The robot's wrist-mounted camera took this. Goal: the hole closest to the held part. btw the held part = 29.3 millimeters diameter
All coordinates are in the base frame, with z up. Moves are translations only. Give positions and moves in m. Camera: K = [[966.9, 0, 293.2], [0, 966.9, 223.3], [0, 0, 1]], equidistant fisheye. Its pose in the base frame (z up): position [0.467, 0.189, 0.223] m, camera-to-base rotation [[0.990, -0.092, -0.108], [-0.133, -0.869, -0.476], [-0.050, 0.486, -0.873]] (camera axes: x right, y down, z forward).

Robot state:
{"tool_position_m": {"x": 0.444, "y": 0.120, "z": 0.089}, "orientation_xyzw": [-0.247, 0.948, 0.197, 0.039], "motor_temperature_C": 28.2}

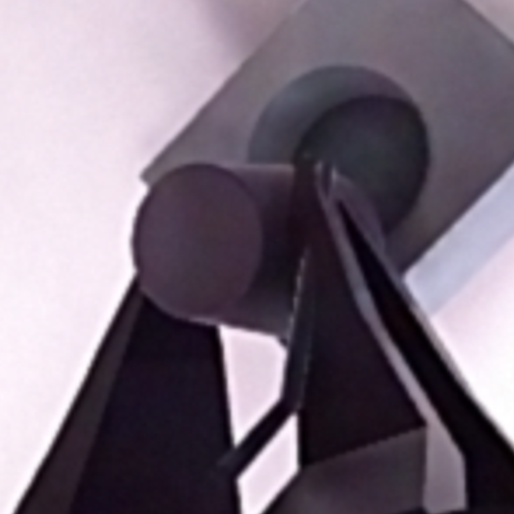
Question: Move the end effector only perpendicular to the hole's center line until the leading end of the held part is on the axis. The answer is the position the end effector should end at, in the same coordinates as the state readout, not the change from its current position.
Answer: {"x": 0.449, "y": 0.134, "z": 0.079}
